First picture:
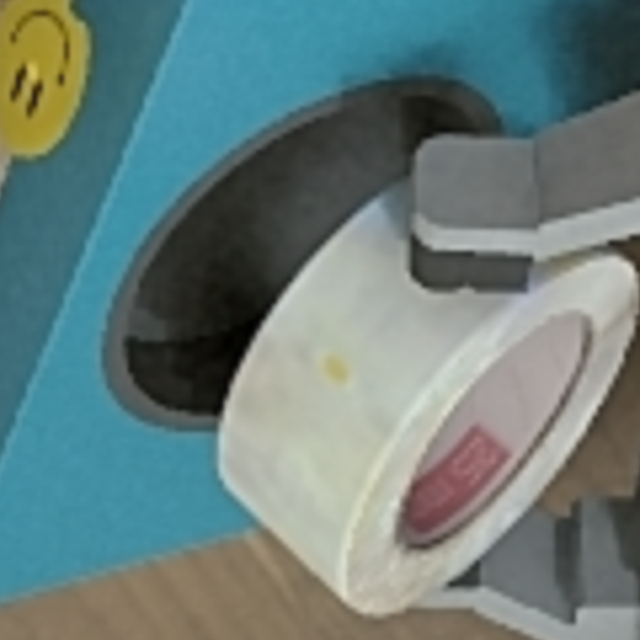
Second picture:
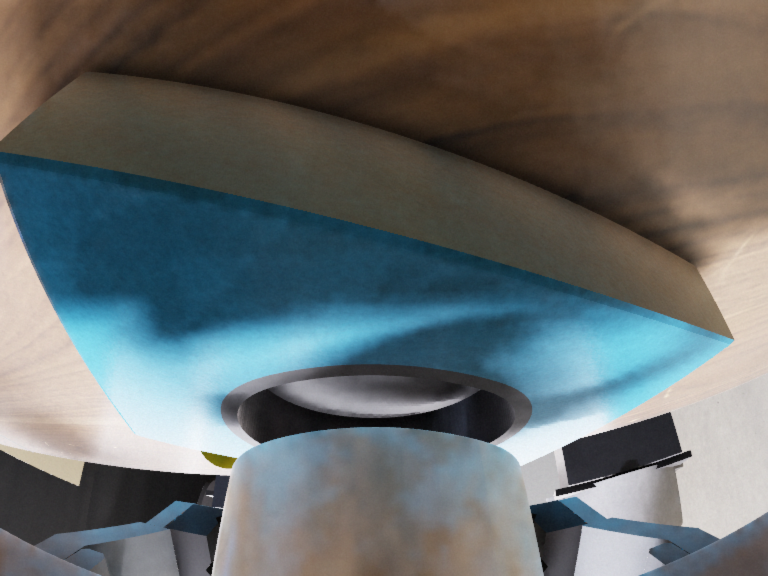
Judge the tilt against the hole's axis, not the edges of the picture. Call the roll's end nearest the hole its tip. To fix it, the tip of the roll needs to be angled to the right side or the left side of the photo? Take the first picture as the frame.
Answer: It needs to be angled to the right side.
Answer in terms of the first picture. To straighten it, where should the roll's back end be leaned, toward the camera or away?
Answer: It should be leaned toward the camera.
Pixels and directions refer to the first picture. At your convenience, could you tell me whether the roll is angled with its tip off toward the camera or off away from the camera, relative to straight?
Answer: Toward
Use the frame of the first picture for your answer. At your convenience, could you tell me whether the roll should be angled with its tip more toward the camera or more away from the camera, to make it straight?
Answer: Away
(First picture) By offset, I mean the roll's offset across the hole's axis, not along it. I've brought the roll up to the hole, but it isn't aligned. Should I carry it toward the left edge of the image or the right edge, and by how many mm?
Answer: The left edge, 1.1 mm
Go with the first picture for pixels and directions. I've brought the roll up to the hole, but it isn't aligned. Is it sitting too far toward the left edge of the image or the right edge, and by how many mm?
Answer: The right edge, 1.1 mm
